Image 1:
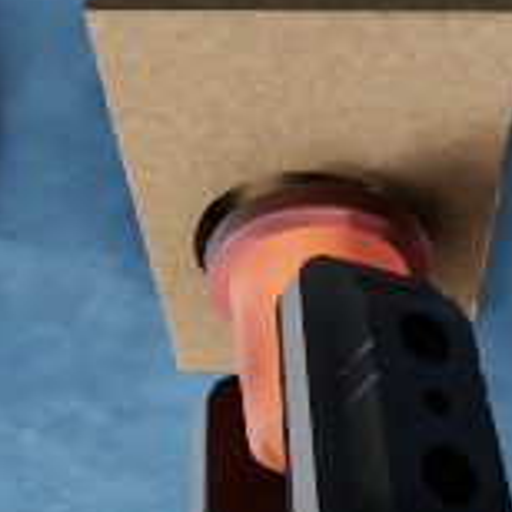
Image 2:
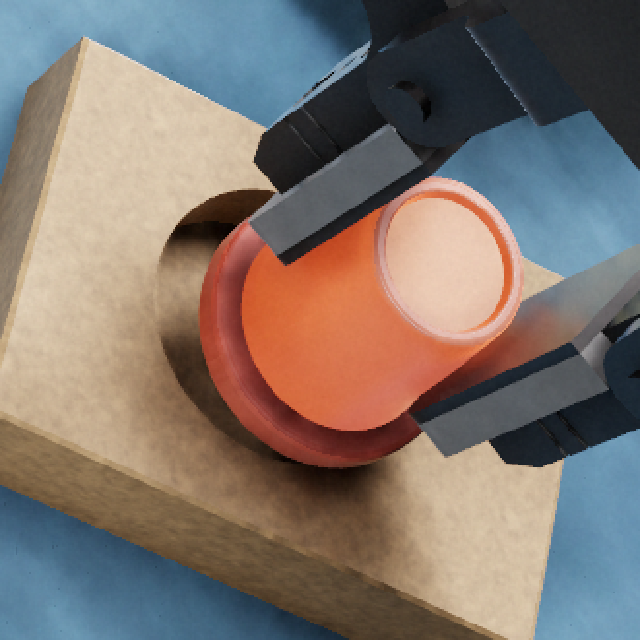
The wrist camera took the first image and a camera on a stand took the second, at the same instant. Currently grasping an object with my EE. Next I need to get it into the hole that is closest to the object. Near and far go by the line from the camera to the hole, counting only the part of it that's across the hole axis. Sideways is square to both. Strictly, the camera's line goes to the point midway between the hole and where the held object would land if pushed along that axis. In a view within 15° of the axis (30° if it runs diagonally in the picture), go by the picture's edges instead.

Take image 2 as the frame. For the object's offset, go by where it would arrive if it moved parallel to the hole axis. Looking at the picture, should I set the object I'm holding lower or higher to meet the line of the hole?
higher
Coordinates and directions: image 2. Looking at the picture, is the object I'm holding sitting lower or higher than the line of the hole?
lower
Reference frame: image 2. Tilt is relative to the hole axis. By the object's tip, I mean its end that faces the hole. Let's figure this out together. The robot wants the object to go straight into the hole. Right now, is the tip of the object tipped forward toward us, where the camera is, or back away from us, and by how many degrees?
Back away from us, 5 degrees.
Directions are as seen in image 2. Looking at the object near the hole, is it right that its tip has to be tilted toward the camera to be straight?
Yes
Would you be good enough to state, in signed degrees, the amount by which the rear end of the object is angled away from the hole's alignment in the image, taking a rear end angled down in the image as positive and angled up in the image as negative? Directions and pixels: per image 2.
+2°
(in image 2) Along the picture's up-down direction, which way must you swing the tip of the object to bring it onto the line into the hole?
Downward
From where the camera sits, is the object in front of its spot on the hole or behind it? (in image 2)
behind
